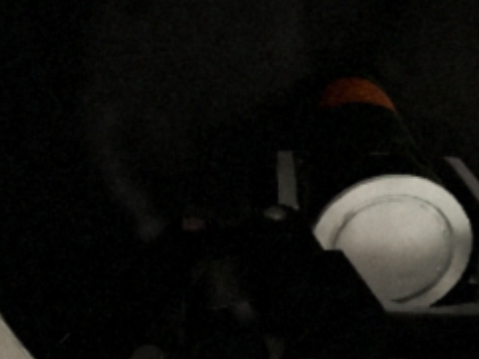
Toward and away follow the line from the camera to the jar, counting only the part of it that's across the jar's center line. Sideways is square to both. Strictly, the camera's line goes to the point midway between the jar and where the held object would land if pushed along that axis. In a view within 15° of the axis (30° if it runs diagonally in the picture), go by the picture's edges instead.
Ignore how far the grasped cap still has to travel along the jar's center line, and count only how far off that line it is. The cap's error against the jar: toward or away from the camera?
Toward

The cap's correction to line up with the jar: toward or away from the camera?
Away

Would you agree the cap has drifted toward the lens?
Yes

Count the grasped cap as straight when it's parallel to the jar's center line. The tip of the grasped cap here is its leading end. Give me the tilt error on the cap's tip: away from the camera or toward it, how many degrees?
Away from the camera, 3°

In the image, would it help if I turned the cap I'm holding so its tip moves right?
Yes
